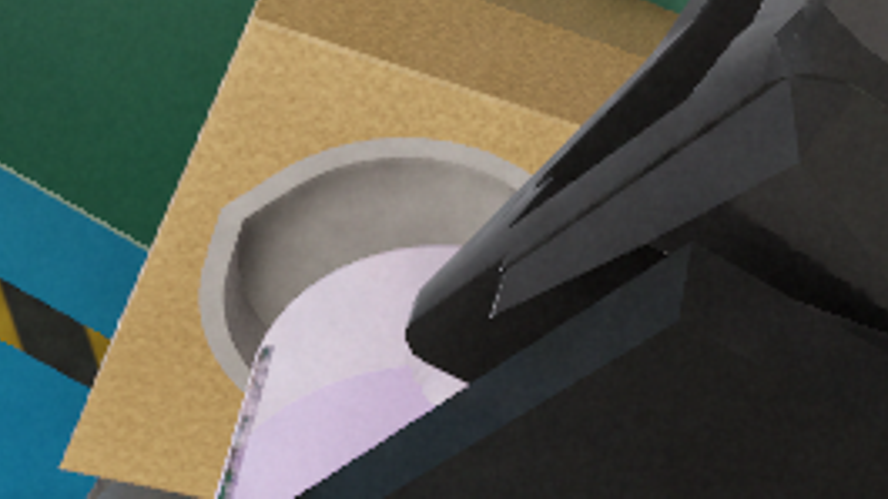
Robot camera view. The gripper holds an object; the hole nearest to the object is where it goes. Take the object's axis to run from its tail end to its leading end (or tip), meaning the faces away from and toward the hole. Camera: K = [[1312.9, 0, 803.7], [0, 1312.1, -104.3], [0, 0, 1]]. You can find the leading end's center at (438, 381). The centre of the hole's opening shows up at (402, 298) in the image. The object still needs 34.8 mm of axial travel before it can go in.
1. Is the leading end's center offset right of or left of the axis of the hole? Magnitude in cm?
right, 0.8 cm
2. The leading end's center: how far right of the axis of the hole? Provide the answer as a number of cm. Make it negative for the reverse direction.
0.8
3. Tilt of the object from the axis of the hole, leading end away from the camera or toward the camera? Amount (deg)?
toward, 1 deg
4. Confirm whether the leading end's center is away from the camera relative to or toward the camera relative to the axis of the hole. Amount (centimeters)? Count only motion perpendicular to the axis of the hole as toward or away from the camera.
toward, 1.0 cm
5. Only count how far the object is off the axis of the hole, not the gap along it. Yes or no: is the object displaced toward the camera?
Yes
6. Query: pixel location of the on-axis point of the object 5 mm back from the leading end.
(436, 402)
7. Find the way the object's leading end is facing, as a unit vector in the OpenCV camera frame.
[-0.17, -0.40, 0.90]
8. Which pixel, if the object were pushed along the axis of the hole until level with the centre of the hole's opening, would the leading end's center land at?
(448, 259)
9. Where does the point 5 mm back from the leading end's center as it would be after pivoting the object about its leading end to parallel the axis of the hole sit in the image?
(437, 401)
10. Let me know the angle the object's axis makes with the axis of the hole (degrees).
2 deg
